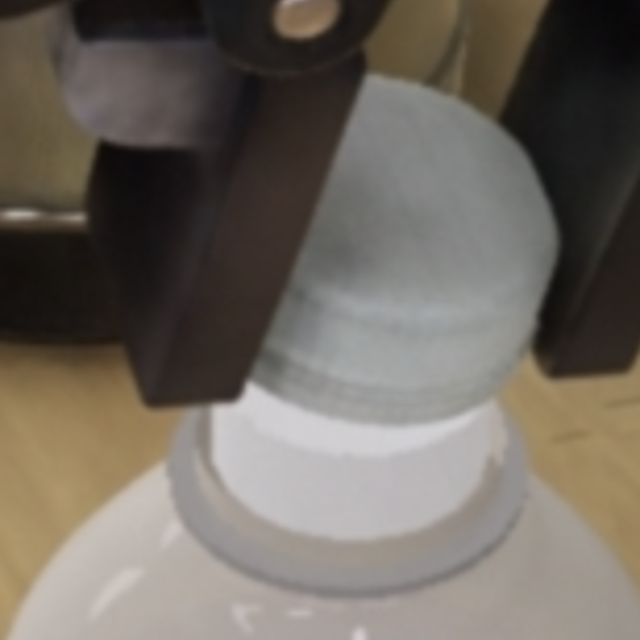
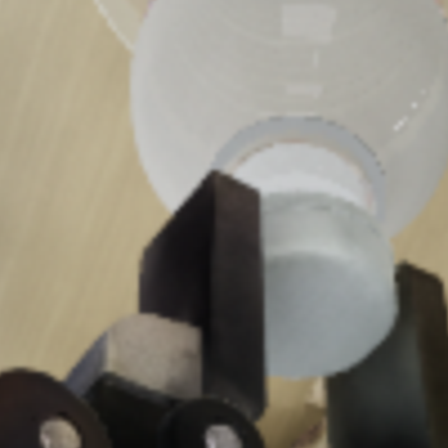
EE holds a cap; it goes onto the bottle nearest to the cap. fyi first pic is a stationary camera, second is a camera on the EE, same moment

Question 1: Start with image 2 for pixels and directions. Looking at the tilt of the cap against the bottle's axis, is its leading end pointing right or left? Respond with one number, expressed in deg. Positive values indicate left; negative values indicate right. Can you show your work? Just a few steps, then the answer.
Leading end at (295, 262)
10 mm back along its center line: (299, 313)
If it were straight, that would be at (296, 301)
The difference has a component of 3.3 px right
At about 7.3 px/mm, that's 3.3 / 7.3 = 0.5 mm
Its back end leans asin(0.5 / 10) = 3° that way, so its leading end points left
So: 3

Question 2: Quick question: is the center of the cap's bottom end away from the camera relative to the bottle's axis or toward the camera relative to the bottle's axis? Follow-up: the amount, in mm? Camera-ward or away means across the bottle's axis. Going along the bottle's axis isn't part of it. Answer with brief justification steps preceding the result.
Image 2: leading end at (295, 262), bottle at (295, 237)
Image 1: leading end at (357, 292), bottle at (355, 360)
Let g be the gap along the axis, d the offset away from image 2's camera, and s the offset to the right in image 2
s ≈ 0.0 mm
In image 2 it looks 3.6 mm out along the axis: 0.53 g + 0.85 d = 3.6
In image 1 it looks 5.3 mm out along the axis: 0.76 g - 0.39 d + 0.53 s = 5.3
Solving: g = 6.9 mm, d = -0.1 mm
So: Toward, 0.1 mm

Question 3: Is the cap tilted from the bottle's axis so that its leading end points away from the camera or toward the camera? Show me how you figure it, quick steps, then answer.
If it were straight, the cap would be seen about 33° from end-on
It's seen about 45° from end-on
Its back end leans 45 - 33 = 12° away from the camera, so its leading end points toward the camera
So: Toward
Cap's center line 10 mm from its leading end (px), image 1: (388, 201)
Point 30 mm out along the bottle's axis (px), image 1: (371, 51)
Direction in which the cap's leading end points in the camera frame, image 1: [-0.33, 0.70, 0.63]
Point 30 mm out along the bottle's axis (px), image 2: (297, 361)
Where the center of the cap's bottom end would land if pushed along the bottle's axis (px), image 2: (295, 236)
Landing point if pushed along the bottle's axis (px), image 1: (354, 360)
